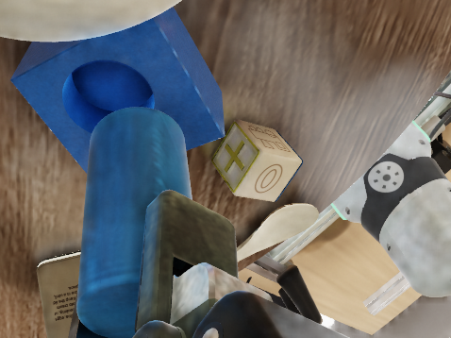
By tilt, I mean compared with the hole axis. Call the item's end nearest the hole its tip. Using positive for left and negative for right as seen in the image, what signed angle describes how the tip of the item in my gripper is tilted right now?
6.4°
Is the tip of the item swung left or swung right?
It's swung left.
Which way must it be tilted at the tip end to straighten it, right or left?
right
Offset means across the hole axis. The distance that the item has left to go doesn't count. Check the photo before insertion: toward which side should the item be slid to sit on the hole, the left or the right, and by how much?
The left, 12.3 mm
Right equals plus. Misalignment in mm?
12.3 mm
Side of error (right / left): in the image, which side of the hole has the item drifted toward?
Right
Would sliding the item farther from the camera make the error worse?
No
